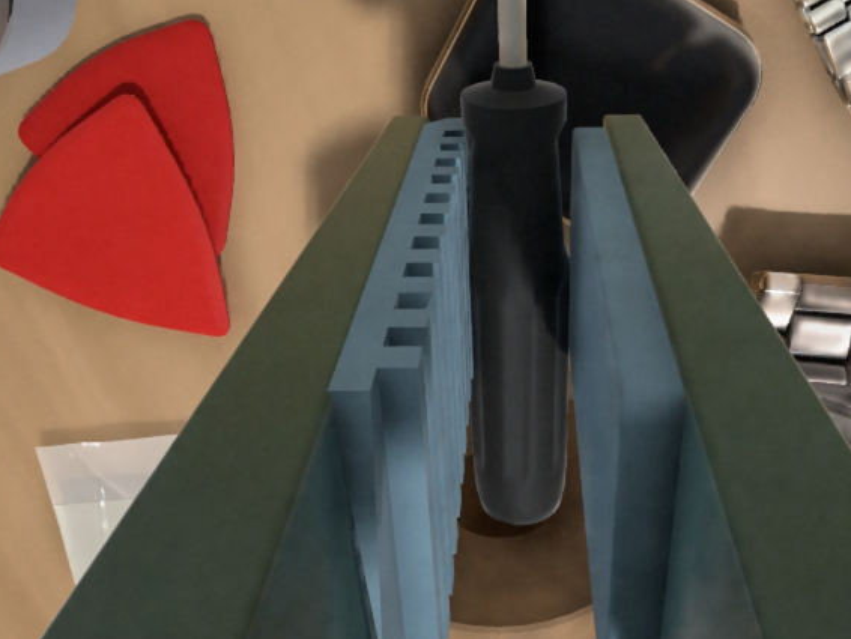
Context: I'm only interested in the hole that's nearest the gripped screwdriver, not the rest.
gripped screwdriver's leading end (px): (520, 502)
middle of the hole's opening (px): (502, 490)
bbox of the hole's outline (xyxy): [441, 447, 562, 537]
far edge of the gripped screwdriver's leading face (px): (519, 475)
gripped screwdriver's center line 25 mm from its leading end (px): (517, 317)
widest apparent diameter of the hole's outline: 121 px
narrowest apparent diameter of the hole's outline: 89 px
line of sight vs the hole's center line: 44 degrees
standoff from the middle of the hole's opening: 3 mm
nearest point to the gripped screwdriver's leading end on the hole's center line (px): (501, 475)
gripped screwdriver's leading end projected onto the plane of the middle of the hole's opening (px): (521, 517)
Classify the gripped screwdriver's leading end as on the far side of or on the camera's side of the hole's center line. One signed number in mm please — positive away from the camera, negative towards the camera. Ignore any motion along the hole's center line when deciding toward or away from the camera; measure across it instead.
-4
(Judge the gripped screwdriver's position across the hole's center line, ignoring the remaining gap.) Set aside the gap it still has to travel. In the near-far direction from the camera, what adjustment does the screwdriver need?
Move it farther from the camera.
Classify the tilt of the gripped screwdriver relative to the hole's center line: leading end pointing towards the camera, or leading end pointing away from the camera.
towards
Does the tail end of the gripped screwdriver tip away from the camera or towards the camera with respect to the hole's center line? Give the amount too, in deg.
4 degrees away
